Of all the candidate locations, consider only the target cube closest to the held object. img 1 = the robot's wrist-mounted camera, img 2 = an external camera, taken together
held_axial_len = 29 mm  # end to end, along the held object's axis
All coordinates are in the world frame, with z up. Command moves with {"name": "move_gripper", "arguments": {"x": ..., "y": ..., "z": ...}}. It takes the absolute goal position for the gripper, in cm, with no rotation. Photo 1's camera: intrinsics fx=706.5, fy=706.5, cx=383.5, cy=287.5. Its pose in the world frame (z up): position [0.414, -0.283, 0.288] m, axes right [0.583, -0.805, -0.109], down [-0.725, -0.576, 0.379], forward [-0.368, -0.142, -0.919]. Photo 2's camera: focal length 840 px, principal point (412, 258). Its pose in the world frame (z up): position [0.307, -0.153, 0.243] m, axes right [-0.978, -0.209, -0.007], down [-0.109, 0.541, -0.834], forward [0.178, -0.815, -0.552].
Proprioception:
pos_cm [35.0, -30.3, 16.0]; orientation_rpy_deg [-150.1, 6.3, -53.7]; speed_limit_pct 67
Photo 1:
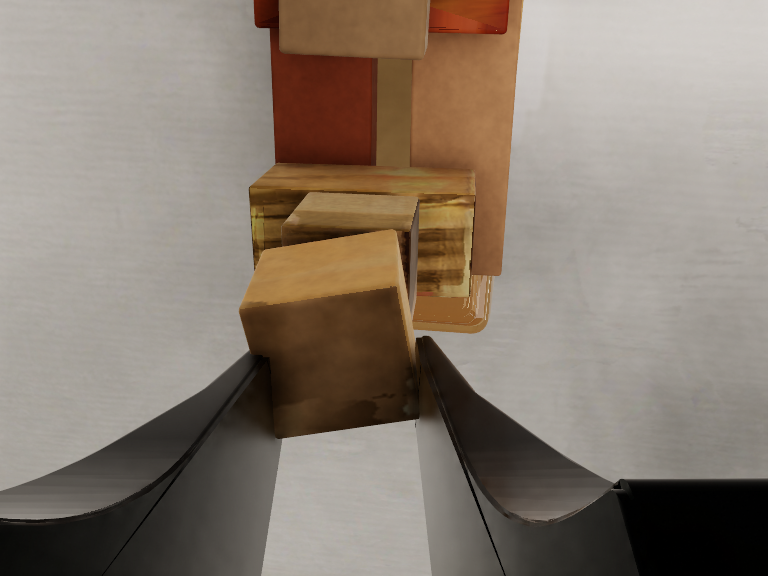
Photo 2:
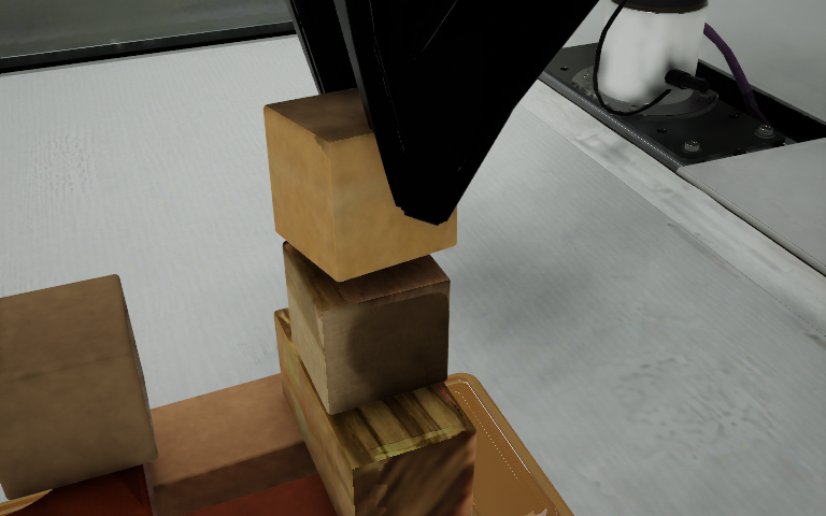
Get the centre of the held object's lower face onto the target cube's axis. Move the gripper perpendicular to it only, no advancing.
{"name": "move_gripper", "arguments": {"x": 35.0, "y": -30.3, "z": 16.0}}
